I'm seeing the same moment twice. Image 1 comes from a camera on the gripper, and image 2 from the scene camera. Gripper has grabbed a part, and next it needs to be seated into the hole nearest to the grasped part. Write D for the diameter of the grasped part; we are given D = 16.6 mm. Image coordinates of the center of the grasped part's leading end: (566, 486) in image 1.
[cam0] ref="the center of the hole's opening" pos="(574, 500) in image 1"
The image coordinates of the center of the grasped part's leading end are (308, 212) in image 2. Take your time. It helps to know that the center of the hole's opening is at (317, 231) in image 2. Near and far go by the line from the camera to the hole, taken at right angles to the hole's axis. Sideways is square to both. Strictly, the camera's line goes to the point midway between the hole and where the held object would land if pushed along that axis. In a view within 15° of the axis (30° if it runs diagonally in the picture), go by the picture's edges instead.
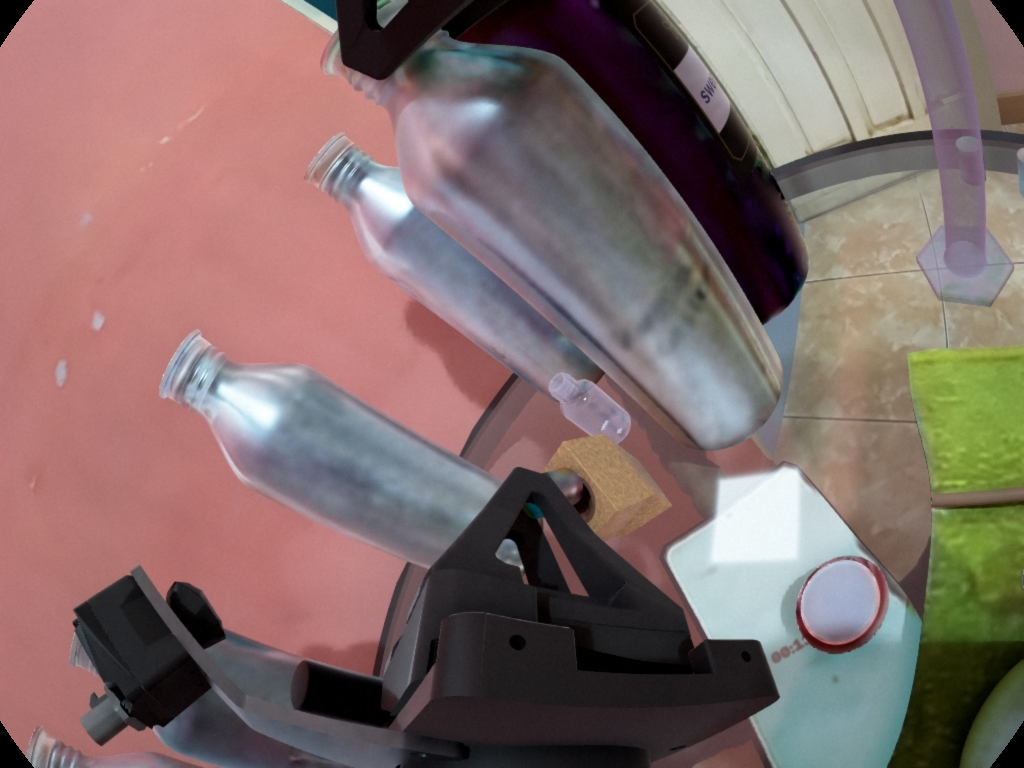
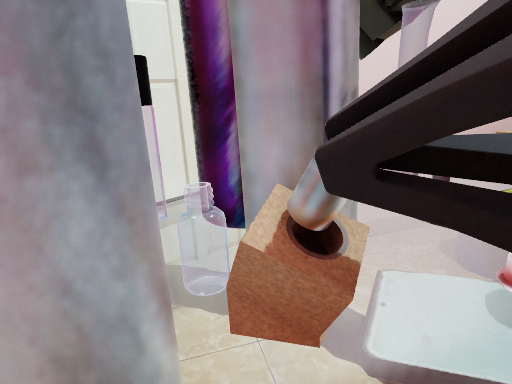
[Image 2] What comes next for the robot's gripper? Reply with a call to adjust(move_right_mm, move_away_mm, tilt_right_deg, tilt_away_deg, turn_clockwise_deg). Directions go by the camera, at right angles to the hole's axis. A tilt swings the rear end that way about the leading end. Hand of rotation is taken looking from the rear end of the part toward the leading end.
adjust(5.8, -3.3, -5, -6, 0)
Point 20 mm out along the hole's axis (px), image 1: (540, 511)
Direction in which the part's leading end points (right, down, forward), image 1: [0.67, -0.02, 0.74]
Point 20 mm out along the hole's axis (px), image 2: (339, 191)
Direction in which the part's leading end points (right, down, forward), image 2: [-0.33, 0.70, 0.63]
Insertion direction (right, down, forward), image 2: [-0.21, 0.69, 0.69]
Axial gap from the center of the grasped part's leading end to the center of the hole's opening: 3.2 mm
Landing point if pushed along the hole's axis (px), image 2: (305, 217)
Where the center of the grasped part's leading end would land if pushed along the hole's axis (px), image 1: (571, 485)
